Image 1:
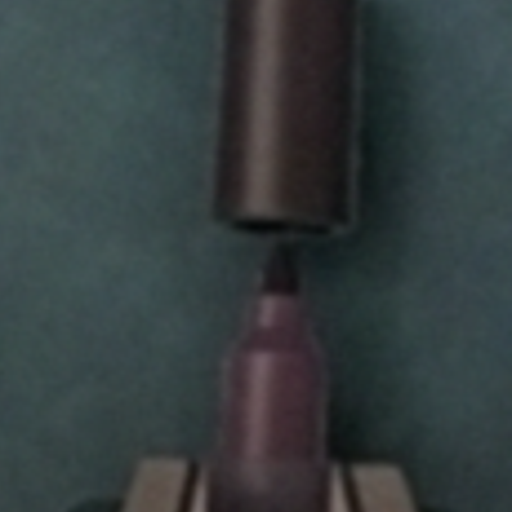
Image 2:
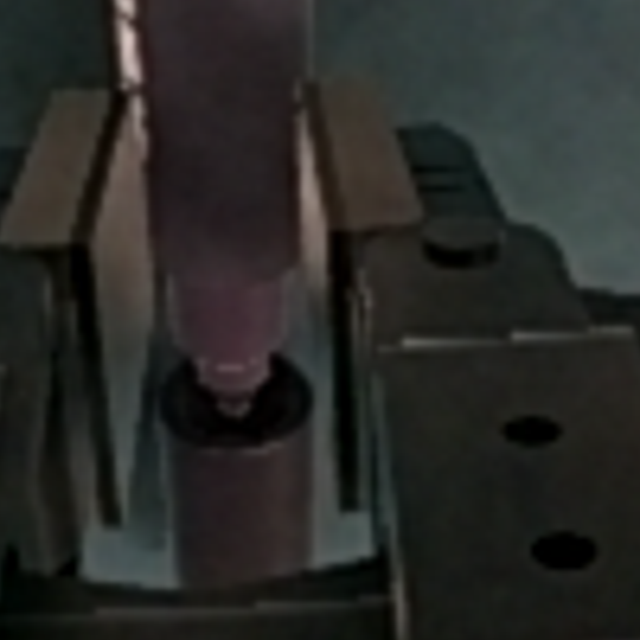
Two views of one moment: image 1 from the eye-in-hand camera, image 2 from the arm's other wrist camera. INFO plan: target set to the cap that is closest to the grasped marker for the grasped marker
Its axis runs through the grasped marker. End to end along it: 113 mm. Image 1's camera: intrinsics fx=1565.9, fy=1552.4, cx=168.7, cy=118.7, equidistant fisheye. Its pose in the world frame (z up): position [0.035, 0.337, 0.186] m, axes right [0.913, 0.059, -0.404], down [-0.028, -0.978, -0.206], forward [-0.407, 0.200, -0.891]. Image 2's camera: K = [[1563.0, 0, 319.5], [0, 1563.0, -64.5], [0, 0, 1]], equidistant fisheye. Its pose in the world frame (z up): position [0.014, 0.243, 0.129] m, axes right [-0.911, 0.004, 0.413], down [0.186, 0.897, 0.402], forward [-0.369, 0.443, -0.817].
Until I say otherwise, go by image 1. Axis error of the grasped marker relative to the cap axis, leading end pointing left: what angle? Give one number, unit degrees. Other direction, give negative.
0

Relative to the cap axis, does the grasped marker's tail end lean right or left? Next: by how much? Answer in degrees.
0°

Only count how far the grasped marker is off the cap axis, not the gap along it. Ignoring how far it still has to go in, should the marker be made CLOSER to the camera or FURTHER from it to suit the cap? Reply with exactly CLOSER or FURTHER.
FURTHER

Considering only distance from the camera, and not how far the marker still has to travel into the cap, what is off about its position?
It is too close to the camera
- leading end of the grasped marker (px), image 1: [281, 244]
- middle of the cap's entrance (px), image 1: [281, 227]
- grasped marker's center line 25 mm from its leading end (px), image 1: [270, 456]
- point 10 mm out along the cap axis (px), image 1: [277, 309]
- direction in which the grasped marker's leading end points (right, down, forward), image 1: [0.06, -0.96, 0.27]
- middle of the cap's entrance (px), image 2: [235, 396]
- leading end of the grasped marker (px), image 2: [235, 412]
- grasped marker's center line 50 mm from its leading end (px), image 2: [215, 21]
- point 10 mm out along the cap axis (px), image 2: [231, 328]
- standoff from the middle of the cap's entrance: 3 mm
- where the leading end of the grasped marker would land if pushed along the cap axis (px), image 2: [236, 430]
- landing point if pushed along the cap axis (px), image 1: [282, 221]
